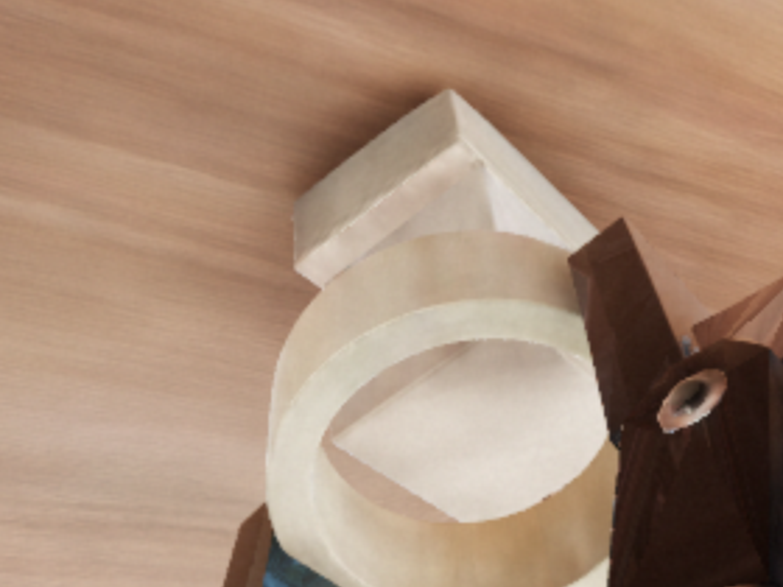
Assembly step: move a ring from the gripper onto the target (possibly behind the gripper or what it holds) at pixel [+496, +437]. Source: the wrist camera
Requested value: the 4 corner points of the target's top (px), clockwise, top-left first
(327, 445), (513, 313), (655, 430), (483, 539)
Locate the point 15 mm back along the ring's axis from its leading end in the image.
(483, 485)
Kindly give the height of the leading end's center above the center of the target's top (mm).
8 mm
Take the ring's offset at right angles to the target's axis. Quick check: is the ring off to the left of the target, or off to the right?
It's off to the left.
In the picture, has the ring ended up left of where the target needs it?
Yes
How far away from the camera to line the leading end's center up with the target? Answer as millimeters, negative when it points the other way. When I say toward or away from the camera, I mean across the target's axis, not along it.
16
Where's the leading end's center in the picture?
(468, 400)
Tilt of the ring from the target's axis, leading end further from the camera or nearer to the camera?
Further
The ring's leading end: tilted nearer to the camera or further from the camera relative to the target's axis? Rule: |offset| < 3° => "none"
Further
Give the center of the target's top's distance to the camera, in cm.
14.1 cm
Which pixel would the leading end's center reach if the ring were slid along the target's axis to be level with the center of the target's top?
(459, 349)
